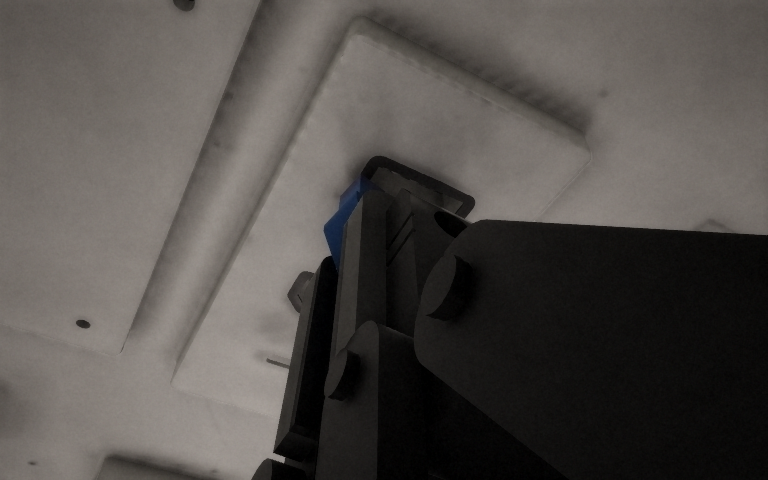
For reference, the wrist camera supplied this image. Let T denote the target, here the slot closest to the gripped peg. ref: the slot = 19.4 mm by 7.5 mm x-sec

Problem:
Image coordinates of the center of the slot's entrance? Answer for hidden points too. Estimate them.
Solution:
(413, 197)
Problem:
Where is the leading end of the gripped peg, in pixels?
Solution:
(386, 211)
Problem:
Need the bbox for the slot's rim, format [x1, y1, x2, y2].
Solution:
[361, 164, 465, 227]
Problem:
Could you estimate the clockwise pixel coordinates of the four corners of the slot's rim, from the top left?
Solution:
(379, 164), (465, 203), (445, 227), (361, 192)
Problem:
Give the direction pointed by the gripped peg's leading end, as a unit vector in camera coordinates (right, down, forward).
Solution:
[0.00, -0.56, 0.83]
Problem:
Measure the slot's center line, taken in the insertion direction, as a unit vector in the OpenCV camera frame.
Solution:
[0.02, -0.68, 0.73]
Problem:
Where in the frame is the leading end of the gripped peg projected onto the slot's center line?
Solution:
(414, 210)
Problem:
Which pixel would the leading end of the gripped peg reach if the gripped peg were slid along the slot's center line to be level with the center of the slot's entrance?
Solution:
(387, 198)
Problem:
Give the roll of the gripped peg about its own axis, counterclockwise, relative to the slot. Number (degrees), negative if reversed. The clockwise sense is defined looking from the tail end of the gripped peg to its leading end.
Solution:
-11
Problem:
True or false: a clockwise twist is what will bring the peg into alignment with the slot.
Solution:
False
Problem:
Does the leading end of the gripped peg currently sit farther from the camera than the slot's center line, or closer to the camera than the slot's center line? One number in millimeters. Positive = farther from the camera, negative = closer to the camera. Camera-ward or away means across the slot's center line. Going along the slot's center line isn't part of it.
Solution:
0.2
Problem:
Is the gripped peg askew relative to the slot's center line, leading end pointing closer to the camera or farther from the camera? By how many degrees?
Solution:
Farther, 9°
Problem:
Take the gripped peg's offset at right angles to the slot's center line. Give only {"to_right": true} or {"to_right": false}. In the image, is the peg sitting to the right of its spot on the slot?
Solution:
{"to_right": false}
